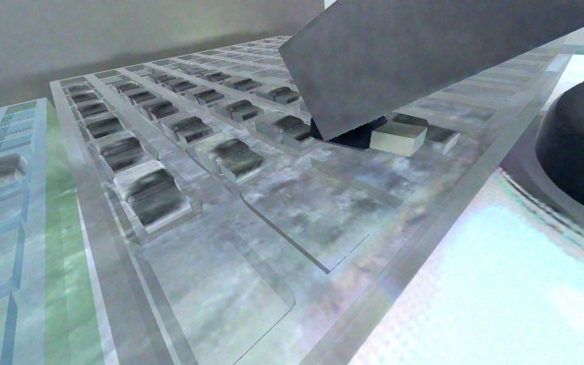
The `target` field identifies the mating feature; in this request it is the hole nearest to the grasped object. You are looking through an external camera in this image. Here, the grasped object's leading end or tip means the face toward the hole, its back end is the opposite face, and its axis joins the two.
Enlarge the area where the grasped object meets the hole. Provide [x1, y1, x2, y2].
[270, 40, 540, 310]
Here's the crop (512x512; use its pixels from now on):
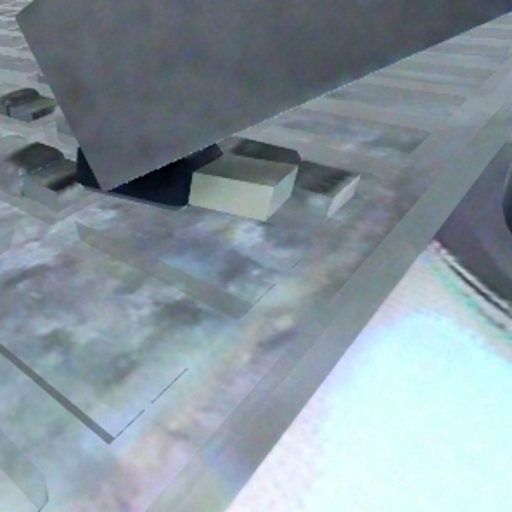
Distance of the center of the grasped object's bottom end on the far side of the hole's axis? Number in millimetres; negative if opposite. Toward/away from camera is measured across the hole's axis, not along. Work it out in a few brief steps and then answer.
Leading end at (174, 195), hole at (182, 227)
Gap along the axis ≈ 7.3 mm
Pushed straight in, it lands at (170, 235)
Its miss has a component of 8.7 px closer to the camera
Scale that way ≈ 3.31 px/mm
Offset = 8.7 / 3.31 = 2.6 mm
Final answer: -2.6
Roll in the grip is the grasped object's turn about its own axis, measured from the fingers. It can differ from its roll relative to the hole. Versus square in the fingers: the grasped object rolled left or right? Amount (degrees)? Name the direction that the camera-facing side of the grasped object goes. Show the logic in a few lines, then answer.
Across its leading end, its midline runs from (94, 177) to (276, 217)
Square in the fingers, that would run from (82, 184) to (279, 207)
So it's rolled about 18° left
Final answer: Left, 18°
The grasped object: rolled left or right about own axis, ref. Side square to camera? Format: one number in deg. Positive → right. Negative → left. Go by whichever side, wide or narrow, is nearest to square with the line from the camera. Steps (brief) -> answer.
Across its leading end, its midline runs from (94, 177) to (276, 217)
Square to the camera, that would run from (81, 186) to (278, 204)
So it's rolled about 22° left
Final answer: -22
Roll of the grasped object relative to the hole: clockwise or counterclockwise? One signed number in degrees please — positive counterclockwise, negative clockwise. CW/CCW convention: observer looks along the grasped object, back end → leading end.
9
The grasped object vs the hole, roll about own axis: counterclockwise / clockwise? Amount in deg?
Counterclockwise, 9°
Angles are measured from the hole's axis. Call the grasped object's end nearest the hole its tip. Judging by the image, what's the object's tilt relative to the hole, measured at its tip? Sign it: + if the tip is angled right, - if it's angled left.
-2°
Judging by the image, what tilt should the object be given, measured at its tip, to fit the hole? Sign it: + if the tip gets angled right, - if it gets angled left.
2°
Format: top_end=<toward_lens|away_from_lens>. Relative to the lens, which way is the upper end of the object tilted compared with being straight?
top_end=away_from_lens
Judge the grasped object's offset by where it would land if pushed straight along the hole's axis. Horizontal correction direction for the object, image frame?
right
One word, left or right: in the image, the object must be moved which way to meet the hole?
right
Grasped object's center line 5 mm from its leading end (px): (179, 162)
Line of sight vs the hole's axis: 58°
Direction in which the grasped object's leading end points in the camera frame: [0.00, 0.88, 0.48]
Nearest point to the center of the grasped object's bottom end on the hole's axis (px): (187, 187)
